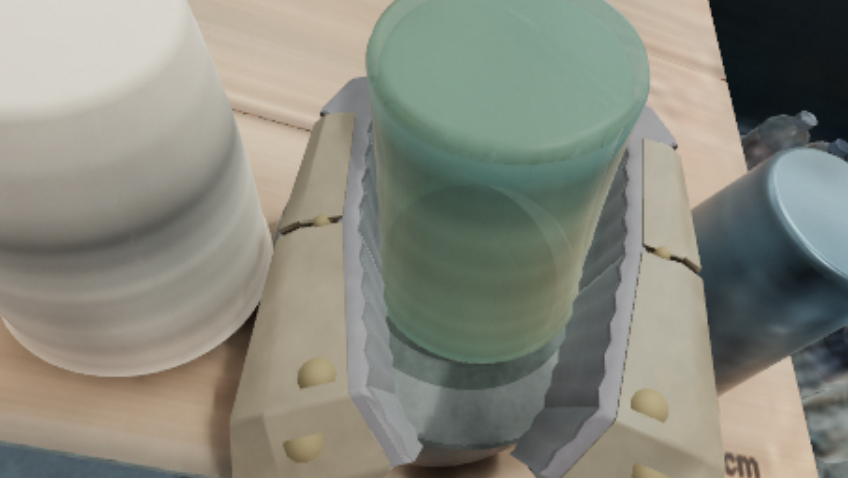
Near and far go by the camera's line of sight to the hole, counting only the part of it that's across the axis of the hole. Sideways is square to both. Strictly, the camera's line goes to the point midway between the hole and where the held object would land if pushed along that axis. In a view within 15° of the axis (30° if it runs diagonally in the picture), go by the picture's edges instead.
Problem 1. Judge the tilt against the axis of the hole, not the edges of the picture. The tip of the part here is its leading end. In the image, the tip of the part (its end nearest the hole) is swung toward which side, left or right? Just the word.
right

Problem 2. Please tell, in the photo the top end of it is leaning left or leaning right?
left

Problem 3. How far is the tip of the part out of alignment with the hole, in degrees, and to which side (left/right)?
12.6 degrees, right

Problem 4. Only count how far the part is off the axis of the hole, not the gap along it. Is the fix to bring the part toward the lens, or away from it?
Away from the lens, 2.9 mm.

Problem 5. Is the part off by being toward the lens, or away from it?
Toward the lens, 2.9 mm.

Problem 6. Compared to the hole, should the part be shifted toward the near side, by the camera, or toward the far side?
Toward the far side, 2.9 mm.

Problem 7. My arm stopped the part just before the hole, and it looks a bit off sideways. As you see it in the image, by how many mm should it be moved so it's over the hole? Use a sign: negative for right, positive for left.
+5.6 mm

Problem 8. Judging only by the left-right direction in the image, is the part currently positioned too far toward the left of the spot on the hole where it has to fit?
No
